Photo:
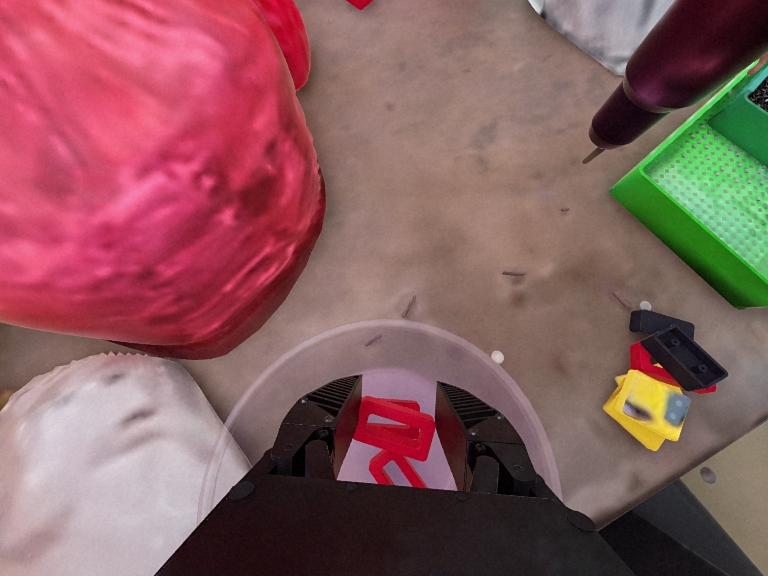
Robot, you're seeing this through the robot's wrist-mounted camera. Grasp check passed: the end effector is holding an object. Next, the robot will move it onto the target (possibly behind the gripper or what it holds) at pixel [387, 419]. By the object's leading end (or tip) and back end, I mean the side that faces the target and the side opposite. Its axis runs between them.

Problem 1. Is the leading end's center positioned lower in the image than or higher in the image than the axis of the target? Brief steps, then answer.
Leading end at (393, 423), target at (387, 419)
Gap along the axis ≈ 22.9 mm
Pushed straight on, it lands at (392, 414)
Its miss has a component of 4.9 px toward the top of the picture
Scale that way ≈ 1.52 px/mm
Offset = 4.9 / 1.52 = 3.2 mm
Answer: Higher
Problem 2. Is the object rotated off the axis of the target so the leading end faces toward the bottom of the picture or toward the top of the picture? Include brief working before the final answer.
Leading end at (393, 423)
10 mm back along its center line: (393, 430)
If it were straight, that would be at (394, 428)
The difference has a component of 2.3 px toward the bottom of the picture
At about 1.83 px/mm, that's 2.3 / 1.83 = 1.3 mm
Its back end leans asin(1.3 / 10) = 7° that way, so its leading end points toward the top of the picture
Answer: Up
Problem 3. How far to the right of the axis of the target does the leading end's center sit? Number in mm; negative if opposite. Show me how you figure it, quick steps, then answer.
Leading end at (393, 423), target at (387, 419)
Gap along the axis ≈ 22.9 mm
Pushed straight on, it lands at (392, 414)
Its miss has a component of 5.7 px to the right
Scale that way ≈ 1.42 px/mm
Offset = 5.7 / 1.42 = 4.0 mm
Answer: 4.0
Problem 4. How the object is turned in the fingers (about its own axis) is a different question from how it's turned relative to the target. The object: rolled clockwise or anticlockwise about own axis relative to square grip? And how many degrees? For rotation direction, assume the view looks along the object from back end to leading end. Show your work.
Across its leading end, its midline runs from (358, 412) to (429, 434)
Square in the fingers, that would run from (357, 420) to (430, 426)
So it's rolled about 12° clockwise
Answer: 12° clockwise
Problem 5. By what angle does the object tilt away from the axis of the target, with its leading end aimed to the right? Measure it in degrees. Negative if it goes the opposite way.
2
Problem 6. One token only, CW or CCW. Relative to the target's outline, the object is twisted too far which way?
CW
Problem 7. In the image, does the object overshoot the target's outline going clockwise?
Yes.
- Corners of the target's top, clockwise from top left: (355, 398), (420, 403), (419, 440), (352, 435)
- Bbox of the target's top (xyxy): [352, 398, 420, 440]
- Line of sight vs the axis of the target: 14°
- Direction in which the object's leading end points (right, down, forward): [0.04, 0.07, 1.00]
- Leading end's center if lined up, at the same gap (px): (387, 429)
